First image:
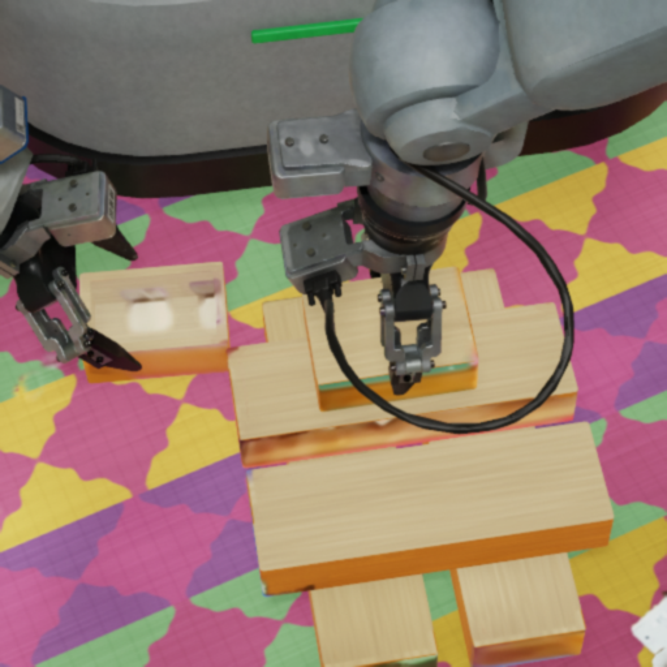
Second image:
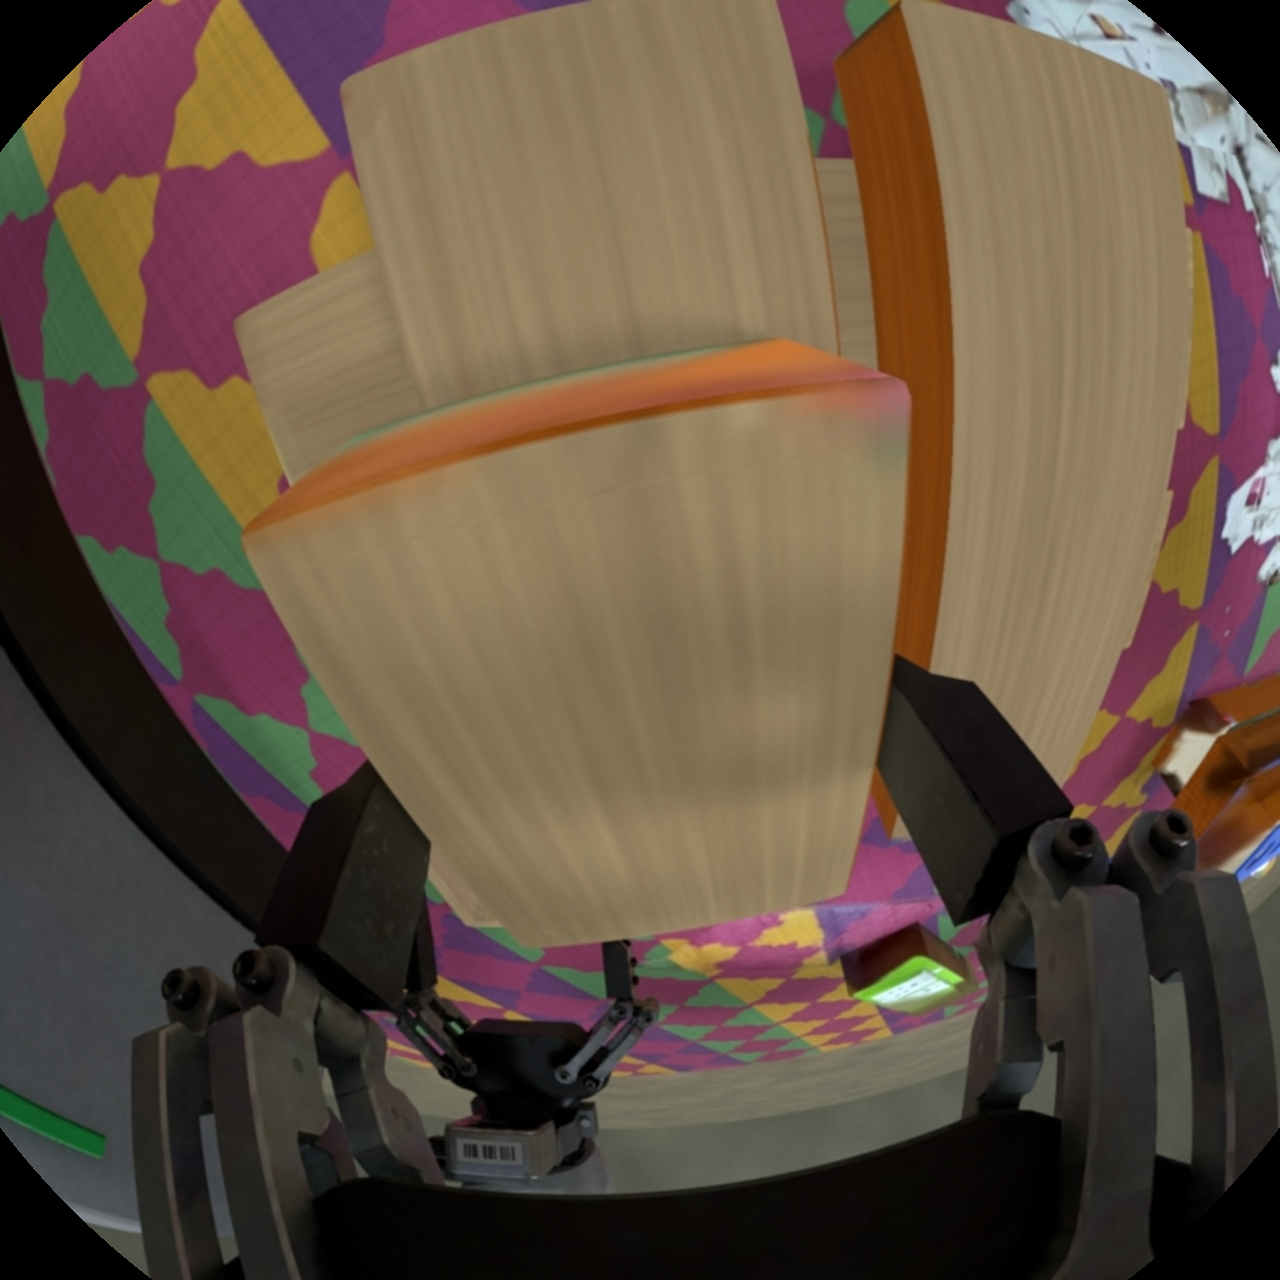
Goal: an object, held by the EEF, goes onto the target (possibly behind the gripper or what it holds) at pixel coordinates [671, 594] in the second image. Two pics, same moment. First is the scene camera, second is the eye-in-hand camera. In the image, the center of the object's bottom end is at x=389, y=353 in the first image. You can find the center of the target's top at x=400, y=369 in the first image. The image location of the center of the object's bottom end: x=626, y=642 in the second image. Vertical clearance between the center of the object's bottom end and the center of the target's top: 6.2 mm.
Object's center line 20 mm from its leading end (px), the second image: x=633, y=708
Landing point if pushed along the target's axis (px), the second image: x=625, y=625
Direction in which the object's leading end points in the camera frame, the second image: [-0.08, -0.59, 0.81]
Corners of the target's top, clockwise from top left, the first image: x=224, y=347, x=554, y=300, x=579, y=391, x=238, y=441
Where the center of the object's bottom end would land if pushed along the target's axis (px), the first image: x=389, y=357
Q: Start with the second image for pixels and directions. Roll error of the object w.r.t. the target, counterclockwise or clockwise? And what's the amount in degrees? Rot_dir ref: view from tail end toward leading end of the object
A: Clockwise, 0.3°
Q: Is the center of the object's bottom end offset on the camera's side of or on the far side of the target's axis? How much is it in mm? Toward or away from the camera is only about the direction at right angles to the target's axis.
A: Far side, 7 mm
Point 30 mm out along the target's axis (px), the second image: x=684, y=687
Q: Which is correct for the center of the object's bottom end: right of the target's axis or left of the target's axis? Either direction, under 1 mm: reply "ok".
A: Left
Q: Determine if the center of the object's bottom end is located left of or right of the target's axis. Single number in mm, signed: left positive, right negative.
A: 10
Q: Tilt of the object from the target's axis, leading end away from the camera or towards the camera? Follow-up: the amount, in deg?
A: Towards, 1.0°
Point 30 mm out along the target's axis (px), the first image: x=400, y=345
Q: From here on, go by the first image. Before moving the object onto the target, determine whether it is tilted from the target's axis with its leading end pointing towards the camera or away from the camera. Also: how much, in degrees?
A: Away, 3.3°
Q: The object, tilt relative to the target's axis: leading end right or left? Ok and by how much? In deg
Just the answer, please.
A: Right, 0.8°
